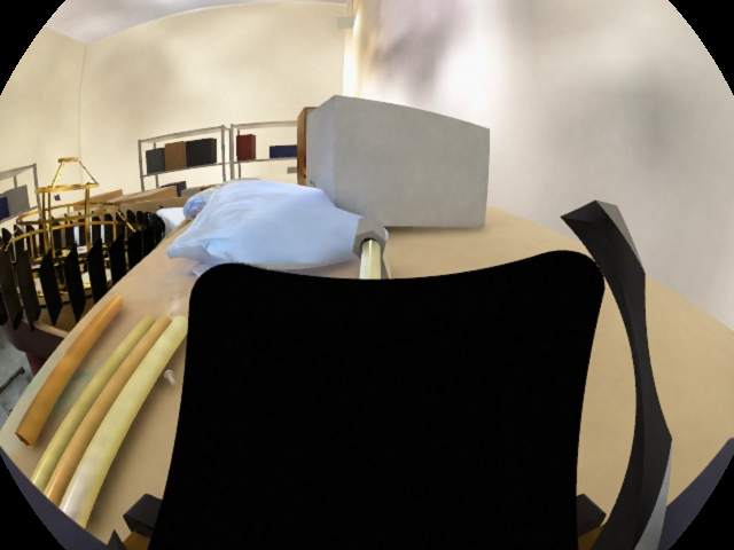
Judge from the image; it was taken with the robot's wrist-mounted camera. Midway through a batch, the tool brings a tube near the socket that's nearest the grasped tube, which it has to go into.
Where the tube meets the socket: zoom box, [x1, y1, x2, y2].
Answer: [310, 200, 430, 320]
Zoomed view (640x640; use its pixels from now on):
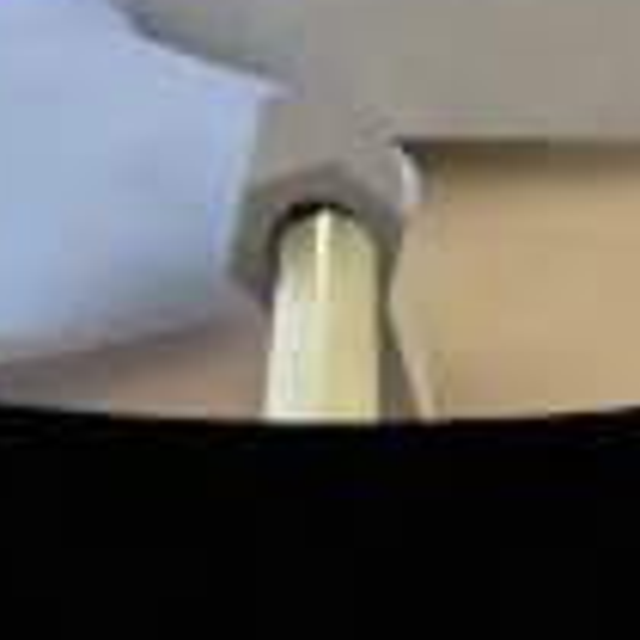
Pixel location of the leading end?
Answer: (327, 256)
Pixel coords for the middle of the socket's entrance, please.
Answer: (316, 249)
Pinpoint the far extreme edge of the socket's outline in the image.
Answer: (314, 299)
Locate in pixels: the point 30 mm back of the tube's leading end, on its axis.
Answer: (322, 375)
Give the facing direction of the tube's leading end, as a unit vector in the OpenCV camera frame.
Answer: [0.03, -0.55, 0.83]
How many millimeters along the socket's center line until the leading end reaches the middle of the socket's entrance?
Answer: Hard to tell from this far: roughly 0 to 16 mm. A closer look would settle it.
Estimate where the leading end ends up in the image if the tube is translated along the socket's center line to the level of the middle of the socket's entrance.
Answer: (327, 251)
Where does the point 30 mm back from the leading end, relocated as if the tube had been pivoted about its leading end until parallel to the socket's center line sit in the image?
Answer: (326, 339)
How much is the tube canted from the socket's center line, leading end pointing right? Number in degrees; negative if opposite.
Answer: 1
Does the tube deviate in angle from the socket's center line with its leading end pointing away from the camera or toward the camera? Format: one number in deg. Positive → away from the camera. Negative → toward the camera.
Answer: -9
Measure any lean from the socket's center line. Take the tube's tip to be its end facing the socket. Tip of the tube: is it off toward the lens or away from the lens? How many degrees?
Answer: Toward the lens, 9°
